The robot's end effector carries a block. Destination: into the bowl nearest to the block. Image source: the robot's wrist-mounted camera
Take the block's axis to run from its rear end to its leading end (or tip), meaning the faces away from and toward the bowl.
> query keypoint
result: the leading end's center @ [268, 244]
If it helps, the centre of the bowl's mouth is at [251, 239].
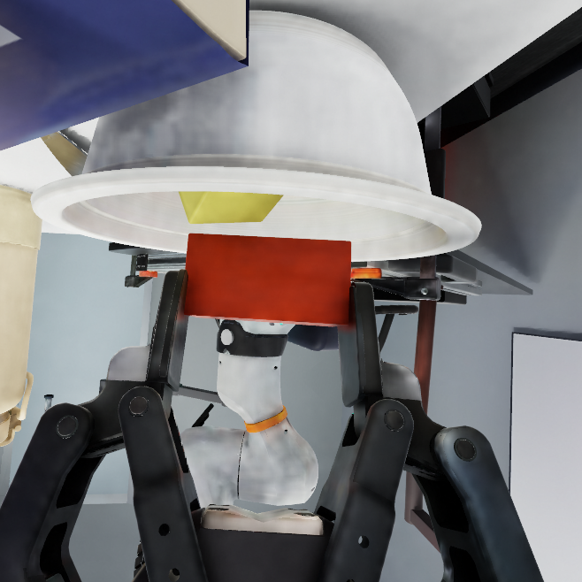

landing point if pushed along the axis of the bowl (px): [268, 237]
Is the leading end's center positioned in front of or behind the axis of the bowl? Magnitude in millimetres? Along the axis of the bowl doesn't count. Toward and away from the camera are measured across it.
Hard to tell from this view: probably between 11.0 mm in front and 0.0 mm. I'd look again from closer, or from another side.
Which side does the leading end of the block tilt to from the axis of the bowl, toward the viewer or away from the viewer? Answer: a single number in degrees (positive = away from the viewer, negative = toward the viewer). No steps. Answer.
5
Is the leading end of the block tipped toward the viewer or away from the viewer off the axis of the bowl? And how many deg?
away, 5°
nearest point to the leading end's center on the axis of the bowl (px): [251, 246]
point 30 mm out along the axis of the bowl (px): [246, 313]
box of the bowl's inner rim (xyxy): [64, 189, 446, 259]
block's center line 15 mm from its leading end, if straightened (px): [266, 283]
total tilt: 5°
